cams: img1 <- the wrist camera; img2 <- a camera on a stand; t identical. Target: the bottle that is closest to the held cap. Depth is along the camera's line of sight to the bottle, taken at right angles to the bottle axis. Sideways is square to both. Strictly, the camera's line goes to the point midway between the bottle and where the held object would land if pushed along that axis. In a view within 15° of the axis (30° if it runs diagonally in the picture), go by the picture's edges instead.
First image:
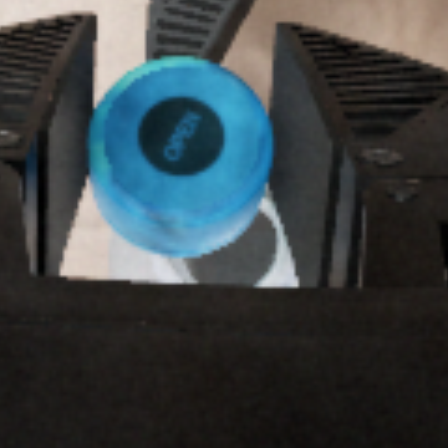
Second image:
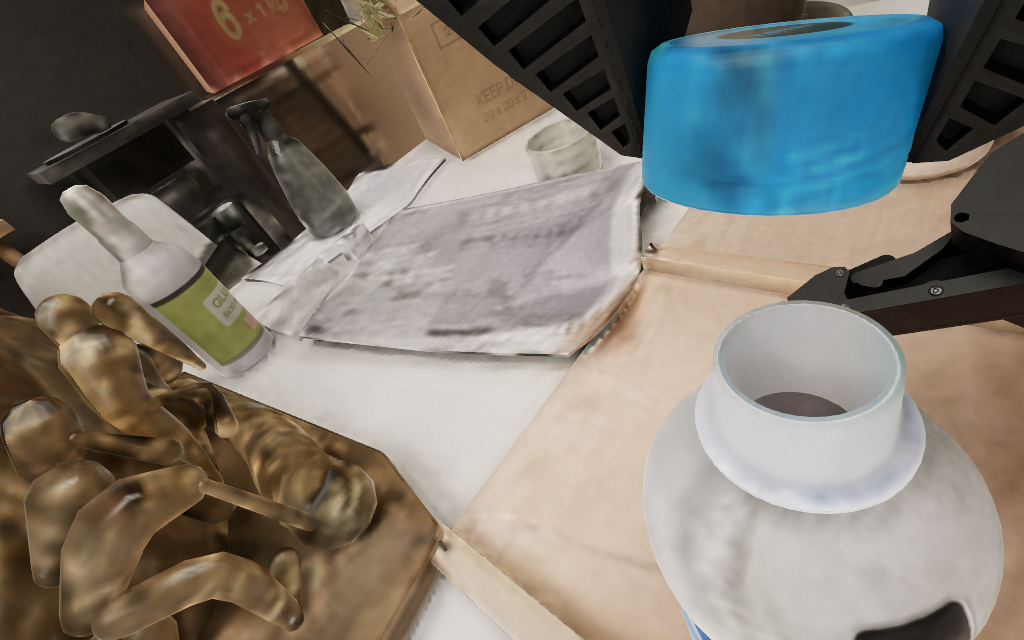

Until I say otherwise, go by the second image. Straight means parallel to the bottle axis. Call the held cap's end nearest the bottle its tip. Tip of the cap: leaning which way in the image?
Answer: Left
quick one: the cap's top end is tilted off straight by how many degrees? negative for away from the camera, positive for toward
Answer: -13°
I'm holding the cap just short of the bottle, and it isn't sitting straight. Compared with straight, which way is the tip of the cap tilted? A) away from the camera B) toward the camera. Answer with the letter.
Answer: B
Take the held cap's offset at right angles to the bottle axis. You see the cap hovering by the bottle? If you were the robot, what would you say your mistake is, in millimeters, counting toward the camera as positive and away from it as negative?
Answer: -10.6 mm
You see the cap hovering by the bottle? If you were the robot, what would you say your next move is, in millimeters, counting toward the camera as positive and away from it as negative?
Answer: +10.6 mm
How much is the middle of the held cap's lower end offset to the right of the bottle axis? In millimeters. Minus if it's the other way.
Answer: -5.5
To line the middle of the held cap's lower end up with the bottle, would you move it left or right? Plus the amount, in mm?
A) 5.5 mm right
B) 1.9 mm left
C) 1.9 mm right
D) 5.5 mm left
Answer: A
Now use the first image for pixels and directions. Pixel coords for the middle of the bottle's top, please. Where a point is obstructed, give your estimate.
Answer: [223, 240]
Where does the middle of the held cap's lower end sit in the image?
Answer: [177, 174]
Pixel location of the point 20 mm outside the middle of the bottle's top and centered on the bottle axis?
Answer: [216, 233]
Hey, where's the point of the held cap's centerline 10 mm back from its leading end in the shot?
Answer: [180, 152]
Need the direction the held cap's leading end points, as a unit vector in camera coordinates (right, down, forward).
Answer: [-0.04, 0.52, 0.85]
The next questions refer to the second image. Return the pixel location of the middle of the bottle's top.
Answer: [801, 356]
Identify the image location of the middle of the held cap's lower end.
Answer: [758, 174]
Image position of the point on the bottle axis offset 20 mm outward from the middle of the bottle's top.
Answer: [806, 253]
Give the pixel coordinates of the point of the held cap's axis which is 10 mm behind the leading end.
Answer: [771, 95]
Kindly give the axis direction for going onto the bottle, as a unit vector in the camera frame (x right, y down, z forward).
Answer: [0.35, 0.70, 0.63]
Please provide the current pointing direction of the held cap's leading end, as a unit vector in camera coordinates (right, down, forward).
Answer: [0.12, 0.83, 0.54]
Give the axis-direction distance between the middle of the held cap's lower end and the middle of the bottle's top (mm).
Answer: 25.6
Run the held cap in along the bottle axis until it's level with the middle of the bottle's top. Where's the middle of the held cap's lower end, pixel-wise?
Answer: [761, 307]
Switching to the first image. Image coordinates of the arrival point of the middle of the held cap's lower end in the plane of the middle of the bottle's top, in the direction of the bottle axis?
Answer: [191, 190]
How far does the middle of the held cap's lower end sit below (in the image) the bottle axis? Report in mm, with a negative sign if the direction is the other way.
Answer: -10.1
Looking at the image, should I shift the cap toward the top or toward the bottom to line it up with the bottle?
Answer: Shift it toward the bottom of the image.
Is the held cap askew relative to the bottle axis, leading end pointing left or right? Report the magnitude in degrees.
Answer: 8° left
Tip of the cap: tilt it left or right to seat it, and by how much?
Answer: Right by 8°
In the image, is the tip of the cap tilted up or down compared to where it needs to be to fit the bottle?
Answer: down
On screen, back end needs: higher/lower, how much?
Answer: Lower, 14°
